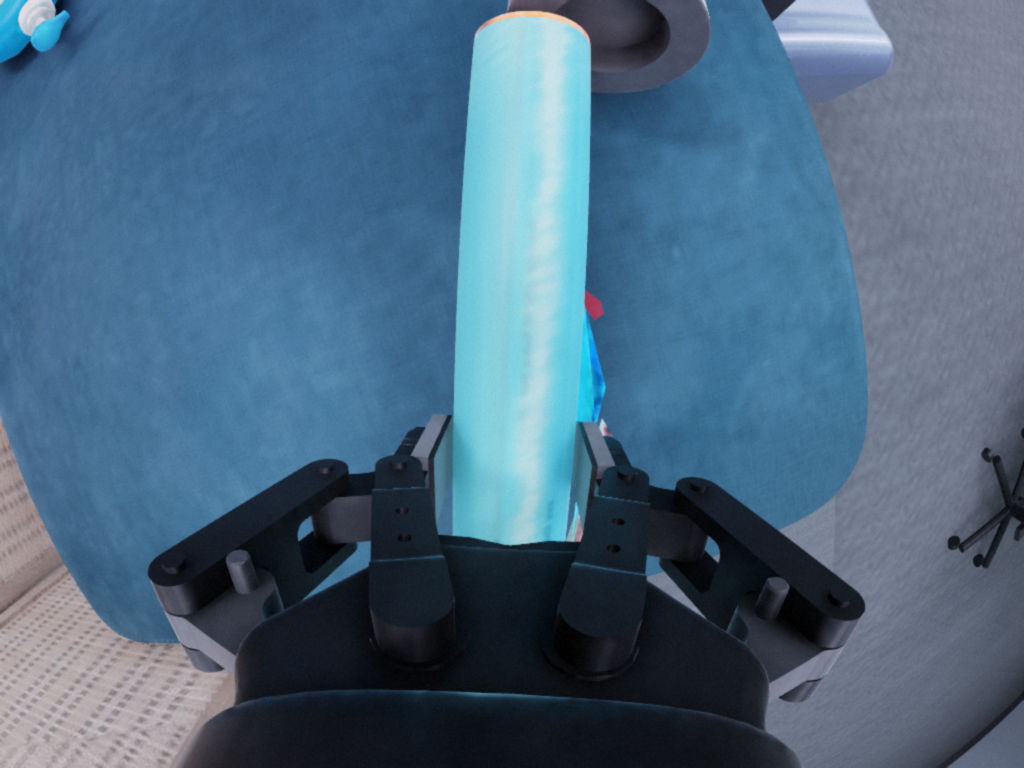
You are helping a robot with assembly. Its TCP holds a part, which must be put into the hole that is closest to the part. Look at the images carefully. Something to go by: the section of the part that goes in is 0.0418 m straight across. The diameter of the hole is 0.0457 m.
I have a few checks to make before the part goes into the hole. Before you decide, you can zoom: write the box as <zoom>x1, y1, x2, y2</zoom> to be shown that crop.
<zoom>250, 0, 770, 520</zoom>
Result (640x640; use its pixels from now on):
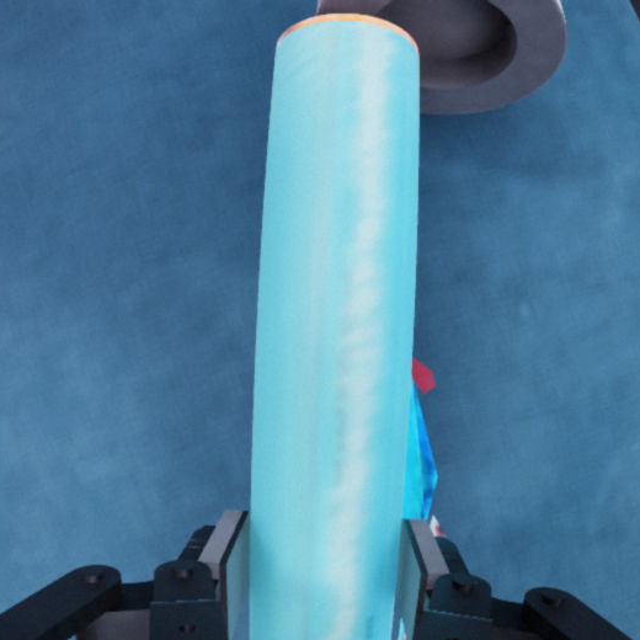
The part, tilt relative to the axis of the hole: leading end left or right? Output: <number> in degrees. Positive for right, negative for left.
+1
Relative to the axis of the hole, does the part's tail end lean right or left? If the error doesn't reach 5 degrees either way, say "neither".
neither
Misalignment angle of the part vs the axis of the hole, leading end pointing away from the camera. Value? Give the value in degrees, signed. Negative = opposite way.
-12
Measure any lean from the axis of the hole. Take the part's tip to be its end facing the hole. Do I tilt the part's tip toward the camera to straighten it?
No.
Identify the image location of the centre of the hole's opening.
[442, 43]
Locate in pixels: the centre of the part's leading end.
[347, 51]
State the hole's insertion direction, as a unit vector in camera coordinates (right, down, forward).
[0.06, -1.00, 0.03]
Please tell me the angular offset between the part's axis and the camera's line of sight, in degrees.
57 degrees
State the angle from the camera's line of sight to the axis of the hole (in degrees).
44 degrees
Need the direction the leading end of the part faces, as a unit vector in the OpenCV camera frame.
[0.05, -0.98, -0.17]
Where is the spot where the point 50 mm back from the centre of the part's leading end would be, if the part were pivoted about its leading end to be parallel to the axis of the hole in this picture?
[340, 185]
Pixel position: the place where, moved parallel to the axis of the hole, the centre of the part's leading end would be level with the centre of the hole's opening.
[348, 36]
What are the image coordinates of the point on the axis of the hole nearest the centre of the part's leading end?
[443, 58]
